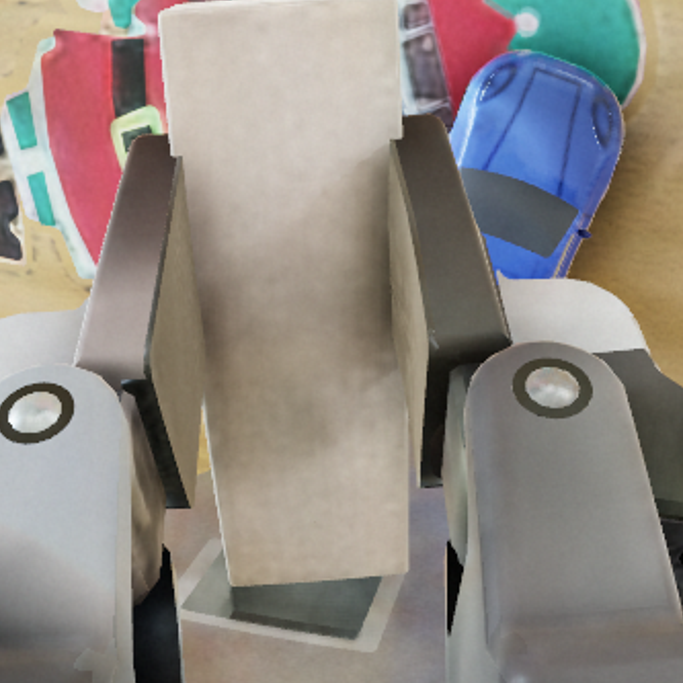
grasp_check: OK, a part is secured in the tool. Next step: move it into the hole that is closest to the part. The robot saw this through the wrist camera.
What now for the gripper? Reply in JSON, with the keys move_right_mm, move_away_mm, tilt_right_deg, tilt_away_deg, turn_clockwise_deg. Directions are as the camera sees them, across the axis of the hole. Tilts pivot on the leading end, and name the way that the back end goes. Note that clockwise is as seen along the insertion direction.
{"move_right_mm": -5.4, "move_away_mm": 1.8, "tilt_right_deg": 0, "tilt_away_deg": 5, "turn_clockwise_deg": 21}

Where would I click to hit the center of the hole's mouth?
(284, 590)

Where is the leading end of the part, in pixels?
(316, 549)

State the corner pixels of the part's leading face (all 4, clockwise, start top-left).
(232, 524), (395, 511), (409, 574), (229, 588)

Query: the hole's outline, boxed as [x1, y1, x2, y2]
[179, 546, 385, 640]

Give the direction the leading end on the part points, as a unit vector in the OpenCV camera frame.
[0.05, 0.95, 0.32]

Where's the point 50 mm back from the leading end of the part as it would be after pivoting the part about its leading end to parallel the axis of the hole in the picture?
(289, 209)

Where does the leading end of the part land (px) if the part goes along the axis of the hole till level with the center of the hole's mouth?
(320, 594)
